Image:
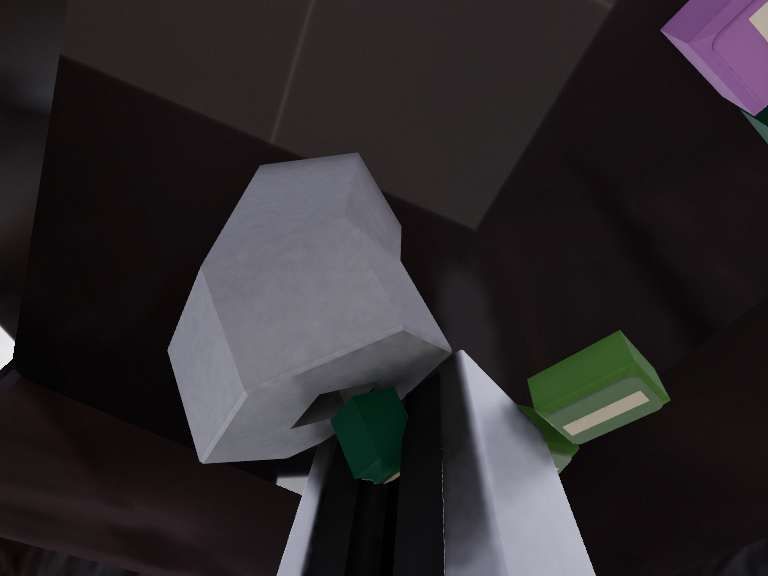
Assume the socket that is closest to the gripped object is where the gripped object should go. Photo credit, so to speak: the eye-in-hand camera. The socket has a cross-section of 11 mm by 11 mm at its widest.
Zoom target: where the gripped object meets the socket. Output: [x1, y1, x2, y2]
[210, 280, 470, 540]
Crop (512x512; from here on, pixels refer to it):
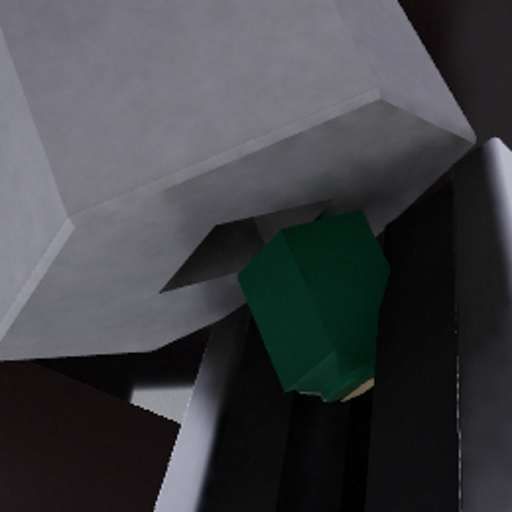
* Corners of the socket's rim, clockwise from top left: (215, 225), (335, 197), (273, 262), (157, 293)

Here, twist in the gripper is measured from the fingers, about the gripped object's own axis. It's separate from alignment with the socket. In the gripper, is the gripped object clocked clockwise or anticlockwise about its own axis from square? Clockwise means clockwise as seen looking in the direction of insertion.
Anticlockwise
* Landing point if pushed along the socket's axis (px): (293, 229)
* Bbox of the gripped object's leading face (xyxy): [236, 209, 361, 276]

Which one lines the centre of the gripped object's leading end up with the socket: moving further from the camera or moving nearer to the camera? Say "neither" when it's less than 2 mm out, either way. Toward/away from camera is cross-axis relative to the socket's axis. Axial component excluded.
neither

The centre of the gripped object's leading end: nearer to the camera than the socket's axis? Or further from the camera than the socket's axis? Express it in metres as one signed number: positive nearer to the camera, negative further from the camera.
-0.0014
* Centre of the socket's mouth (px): (246, 245)

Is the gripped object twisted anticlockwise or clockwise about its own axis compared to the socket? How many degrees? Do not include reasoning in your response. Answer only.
0°
